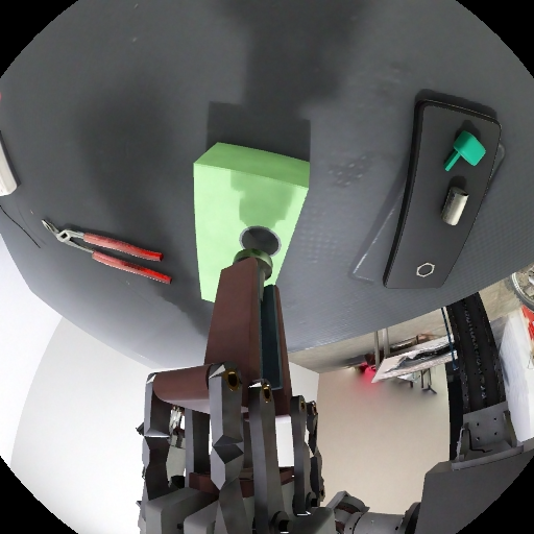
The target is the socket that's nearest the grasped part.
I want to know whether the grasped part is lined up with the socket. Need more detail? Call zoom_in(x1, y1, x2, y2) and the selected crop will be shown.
zoom_in(200, 200, 310, 310)
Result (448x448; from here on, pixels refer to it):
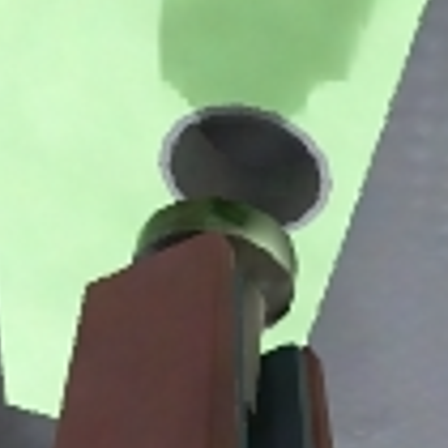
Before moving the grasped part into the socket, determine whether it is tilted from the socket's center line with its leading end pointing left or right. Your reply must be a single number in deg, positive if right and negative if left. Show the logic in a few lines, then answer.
Leading end at [216, 256]
10 mm back along its center line: [207, 307]
If it were straight, that would be at [201, 307]
The difference has a component of 6.1 px right
At about 7.11 px/mm, that's 6.1 / 7.11 = 0.9 mm
Its back end leans asin(0.9 / 10) = 5° that way, so its leading end points left
=> -5
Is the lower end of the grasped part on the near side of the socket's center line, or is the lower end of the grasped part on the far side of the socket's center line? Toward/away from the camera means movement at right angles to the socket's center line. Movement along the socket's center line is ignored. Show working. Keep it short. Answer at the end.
Leading end at [216, 256], socket at [244, 174]
Gap along the axis ≈ 22.9 mm
Pushed straight in, it lands at [246, 154]
Its miss has a component of 20.0 px to the near side
Scale that way ≈ 4.36 px/mm
Offset = 20.0 / 4.36 = 4.6 mm
=> Near side
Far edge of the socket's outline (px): [228, 226]
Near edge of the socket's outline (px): [261, 116]
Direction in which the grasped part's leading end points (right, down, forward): [0.08, -0.74, 0.67]
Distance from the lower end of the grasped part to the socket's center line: 4.6 mm
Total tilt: 5 degrees
